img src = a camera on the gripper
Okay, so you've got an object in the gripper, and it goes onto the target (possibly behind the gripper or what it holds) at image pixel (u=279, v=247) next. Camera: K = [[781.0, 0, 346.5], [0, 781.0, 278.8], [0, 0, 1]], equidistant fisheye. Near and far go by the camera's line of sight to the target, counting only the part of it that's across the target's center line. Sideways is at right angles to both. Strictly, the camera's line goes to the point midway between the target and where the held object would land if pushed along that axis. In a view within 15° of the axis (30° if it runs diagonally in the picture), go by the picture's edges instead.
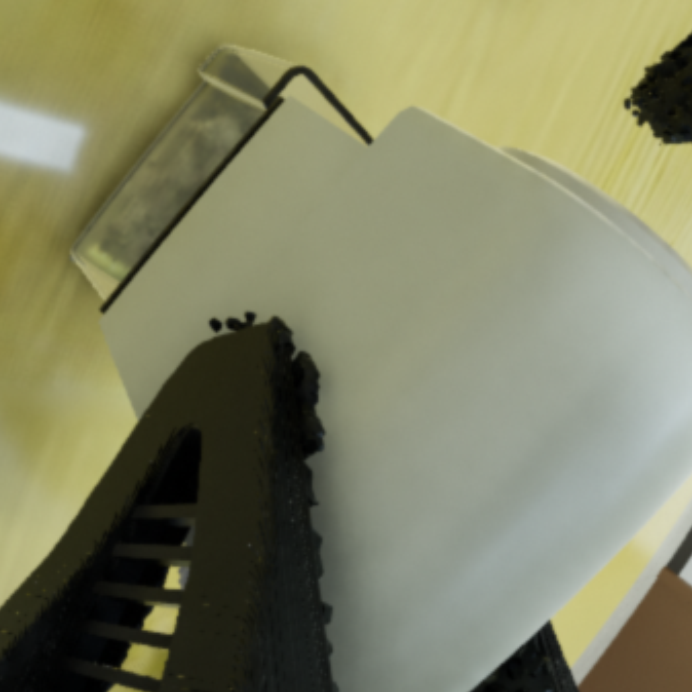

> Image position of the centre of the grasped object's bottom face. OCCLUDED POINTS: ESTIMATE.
(281, 275)

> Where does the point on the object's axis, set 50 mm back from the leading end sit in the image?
(427, 444)

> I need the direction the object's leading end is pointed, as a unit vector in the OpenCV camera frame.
[-0.45, -0.45, 0.77]

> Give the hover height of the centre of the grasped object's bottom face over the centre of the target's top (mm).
8.8 mm

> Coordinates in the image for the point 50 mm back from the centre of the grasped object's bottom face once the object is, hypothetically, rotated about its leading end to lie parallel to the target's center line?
(467, 430)

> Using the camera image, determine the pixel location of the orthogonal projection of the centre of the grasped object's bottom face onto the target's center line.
(304, 267)

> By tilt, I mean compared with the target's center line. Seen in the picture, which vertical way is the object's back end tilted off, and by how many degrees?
Down, 5°

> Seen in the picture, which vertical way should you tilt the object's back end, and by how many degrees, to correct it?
Up, 5°

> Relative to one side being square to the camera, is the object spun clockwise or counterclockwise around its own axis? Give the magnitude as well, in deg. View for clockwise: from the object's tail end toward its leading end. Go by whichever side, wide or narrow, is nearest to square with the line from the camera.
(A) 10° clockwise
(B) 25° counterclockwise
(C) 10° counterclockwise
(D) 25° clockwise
C

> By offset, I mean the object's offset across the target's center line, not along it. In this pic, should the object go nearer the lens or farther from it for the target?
Farther

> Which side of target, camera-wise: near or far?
Near.

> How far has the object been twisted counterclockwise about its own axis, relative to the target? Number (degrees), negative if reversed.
1

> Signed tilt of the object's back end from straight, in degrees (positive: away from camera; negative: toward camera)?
-6°

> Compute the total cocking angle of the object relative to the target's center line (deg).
8°
